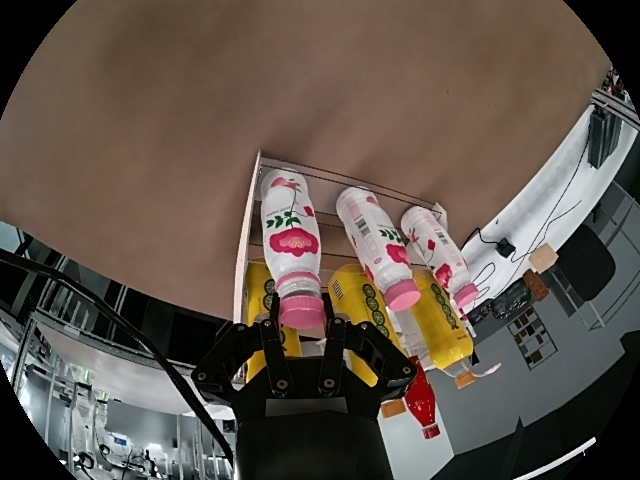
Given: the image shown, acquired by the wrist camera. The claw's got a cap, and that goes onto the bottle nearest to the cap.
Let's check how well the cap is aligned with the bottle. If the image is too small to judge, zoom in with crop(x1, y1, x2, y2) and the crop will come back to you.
crop(240, 260, 340, 360)
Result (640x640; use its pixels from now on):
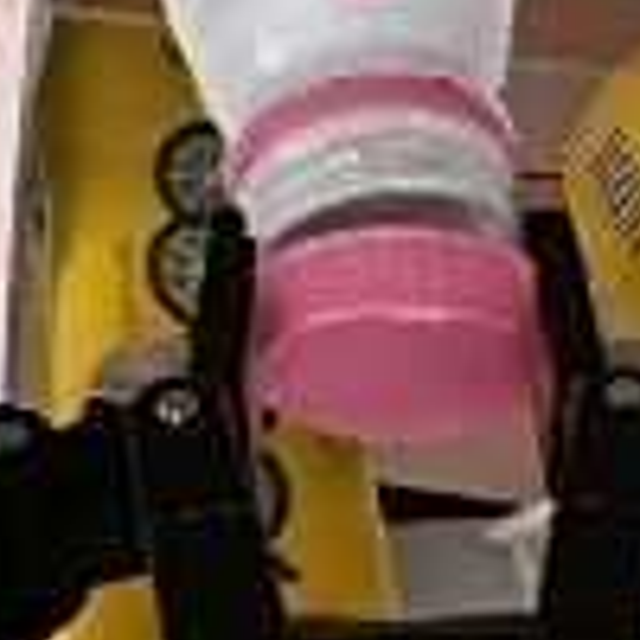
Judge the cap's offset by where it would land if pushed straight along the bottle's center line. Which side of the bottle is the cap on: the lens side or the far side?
the far side
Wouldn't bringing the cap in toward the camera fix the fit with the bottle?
Yes
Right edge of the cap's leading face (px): (548, 295)
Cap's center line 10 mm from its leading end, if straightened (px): (407, 369)
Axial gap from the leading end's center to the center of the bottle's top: 5.2 mm
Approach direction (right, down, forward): [-0.19, -0.67, 0.72]
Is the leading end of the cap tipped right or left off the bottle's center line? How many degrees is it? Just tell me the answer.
7 degrees right
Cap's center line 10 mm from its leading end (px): (398, 370)
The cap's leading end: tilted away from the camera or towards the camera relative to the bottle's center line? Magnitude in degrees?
1 degree towards
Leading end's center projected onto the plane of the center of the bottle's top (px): (390, 273)
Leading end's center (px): (396, 305)
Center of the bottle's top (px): (384, 258)
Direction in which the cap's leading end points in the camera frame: [-0.07, -0.70, 0.71]
